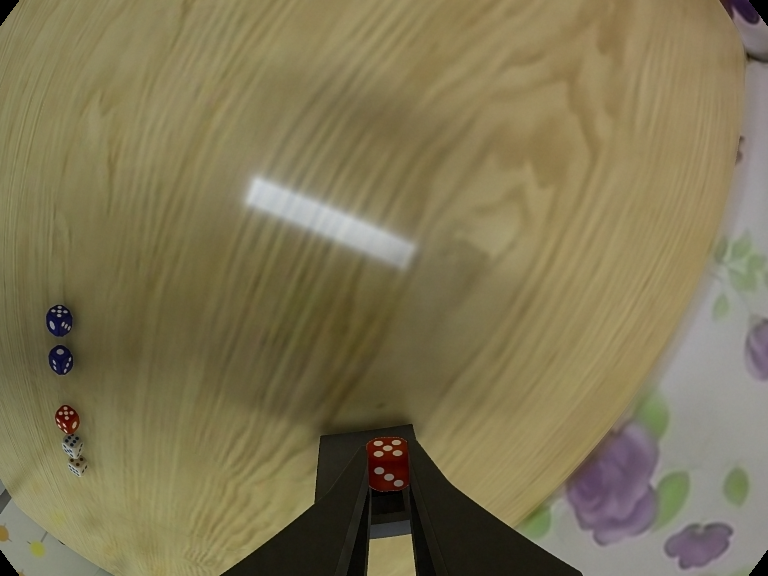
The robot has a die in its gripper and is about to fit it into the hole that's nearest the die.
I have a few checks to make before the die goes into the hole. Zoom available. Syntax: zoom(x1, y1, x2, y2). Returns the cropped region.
zoom(330, 440, 460, 570)
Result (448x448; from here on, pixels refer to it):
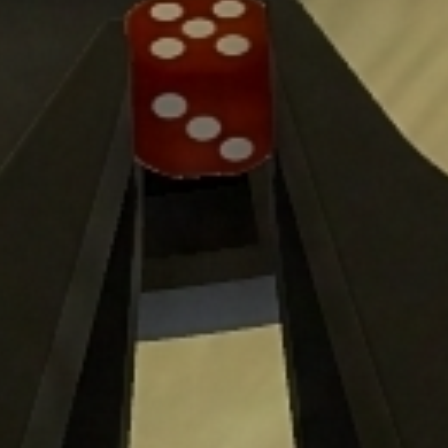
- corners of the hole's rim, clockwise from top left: x=119, y=161, x=243, y=144, x=260, y=244, x=125, y=261
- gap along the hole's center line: 17.2 mm
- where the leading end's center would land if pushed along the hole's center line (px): x=220, y=221

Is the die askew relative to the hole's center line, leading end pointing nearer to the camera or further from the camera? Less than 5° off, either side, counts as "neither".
nearer

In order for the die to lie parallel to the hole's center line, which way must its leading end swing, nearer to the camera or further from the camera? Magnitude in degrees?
10° further

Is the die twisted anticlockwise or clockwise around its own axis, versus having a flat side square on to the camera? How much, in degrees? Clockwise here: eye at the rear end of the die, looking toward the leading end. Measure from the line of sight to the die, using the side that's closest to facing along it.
1° anticlockwise

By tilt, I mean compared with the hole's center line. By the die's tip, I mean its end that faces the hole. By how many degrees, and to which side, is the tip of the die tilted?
7° to the left

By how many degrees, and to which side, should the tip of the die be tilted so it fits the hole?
7° to the right

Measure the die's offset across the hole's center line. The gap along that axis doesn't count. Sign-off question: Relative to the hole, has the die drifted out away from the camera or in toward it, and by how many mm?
In toward the camera, 3.5 mm

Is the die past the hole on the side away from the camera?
No
